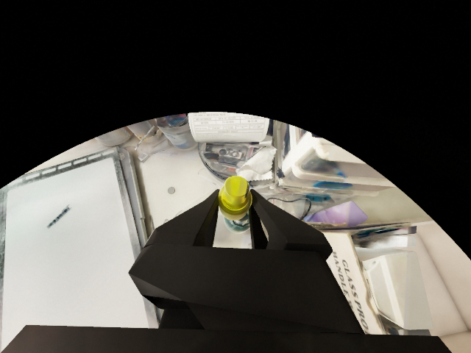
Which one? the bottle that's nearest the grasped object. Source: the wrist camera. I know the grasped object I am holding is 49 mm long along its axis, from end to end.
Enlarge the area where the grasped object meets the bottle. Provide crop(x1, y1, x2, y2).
crop(180, 150, 280, 250)
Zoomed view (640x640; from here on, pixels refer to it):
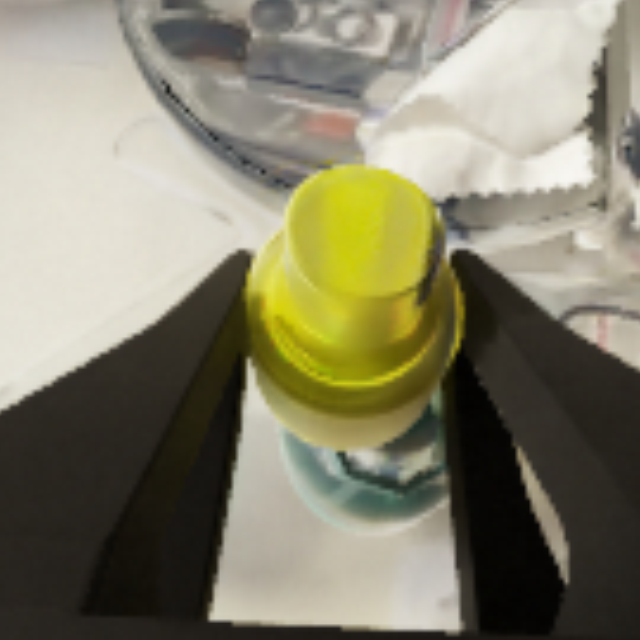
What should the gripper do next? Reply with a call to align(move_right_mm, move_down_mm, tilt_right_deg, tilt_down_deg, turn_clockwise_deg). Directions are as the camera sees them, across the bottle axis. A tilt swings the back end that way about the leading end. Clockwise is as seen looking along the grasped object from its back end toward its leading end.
align(8.4, 8.1, 0, 6, 0)
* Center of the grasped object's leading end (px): (345, 353)
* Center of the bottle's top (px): (395, 414)
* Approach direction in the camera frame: [-0.06, 0.35, 0.93]
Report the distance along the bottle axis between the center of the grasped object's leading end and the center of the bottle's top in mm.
Hard to tell when looking along the axis: probably 7 to 23 mm. A side view would help.
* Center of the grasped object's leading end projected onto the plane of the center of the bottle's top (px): (342, 362)
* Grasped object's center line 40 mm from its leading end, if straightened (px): (361, 295)
